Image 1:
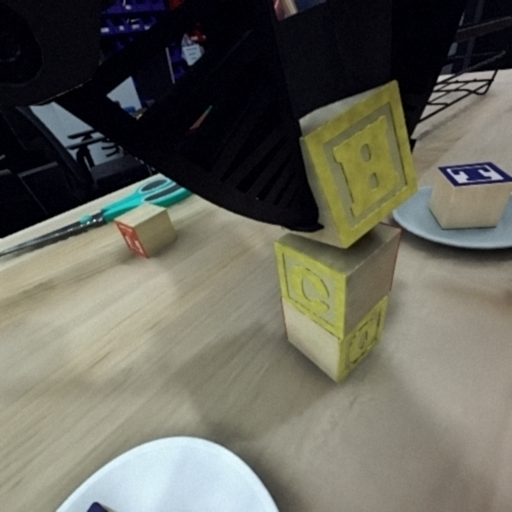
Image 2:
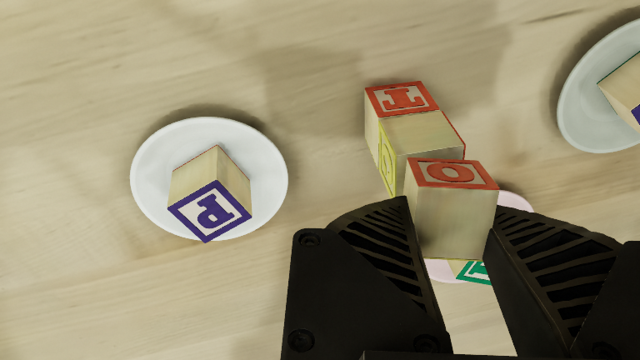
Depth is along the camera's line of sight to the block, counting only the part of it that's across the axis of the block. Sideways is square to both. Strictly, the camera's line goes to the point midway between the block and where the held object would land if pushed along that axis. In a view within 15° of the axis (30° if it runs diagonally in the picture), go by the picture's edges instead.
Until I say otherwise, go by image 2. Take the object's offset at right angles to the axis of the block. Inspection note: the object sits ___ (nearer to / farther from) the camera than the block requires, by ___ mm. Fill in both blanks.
Farther from, 2.0 mm
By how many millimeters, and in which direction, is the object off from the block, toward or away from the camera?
2.0 mm away from the camera
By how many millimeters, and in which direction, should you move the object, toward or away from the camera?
2.0 mm toward the camera
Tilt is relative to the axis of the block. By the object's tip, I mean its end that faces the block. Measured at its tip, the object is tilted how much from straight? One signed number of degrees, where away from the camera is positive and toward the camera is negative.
+18.0°
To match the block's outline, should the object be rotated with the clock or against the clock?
against
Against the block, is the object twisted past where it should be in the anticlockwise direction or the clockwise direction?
clockwise
